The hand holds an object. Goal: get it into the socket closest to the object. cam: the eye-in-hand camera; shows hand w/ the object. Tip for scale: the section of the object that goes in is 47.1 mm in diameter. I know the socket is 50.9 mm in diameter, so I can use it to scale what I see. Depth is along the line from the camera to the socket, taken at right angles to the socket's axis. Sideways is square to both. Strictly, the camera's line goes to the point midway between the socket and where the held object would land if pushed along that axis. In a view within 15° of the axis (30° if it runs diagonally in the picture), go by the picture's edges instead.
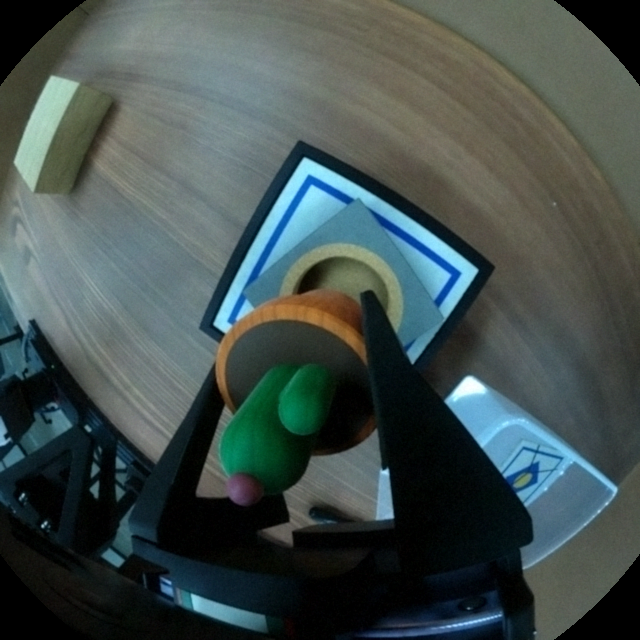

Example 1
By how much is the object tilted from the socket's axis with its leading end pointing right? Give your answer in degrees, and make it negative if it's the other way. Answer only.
1.3
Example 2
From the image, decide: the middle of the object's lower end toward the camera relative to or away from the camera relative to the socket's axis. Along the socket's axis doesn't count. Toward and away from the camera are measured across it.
away
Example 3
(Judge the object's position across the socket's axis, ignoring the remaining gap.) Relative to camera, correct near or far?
Near
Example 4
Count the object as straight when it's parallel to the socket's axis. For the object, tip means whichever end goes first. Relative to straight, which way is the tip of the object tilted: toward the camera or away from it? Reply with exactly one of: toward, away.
toward
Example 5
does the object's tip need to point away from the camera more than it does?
yes
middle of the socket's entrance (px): x=340, y=307
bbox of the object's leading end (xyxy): [284, 288, 371, 371]
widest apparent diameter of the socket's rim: 100 px
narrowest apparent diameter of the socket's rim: 97 px
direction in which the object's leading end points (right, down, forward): [0.20, -0.31, 0.93]
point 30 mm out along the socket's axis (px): x=334, y=322
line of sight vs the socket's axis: 12.4°
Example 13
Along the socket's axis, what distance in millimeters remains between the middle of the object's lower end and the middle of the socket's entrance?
Unclear when looking along the axis: roughly 2 to 17 mm. A side view would help.
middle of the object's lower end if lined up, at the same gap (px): x=339, y=309
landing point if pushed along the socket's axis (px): x=327, y=329
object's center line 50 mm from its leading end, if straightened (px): x=306, y=376
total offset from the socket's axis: 13.4 mm
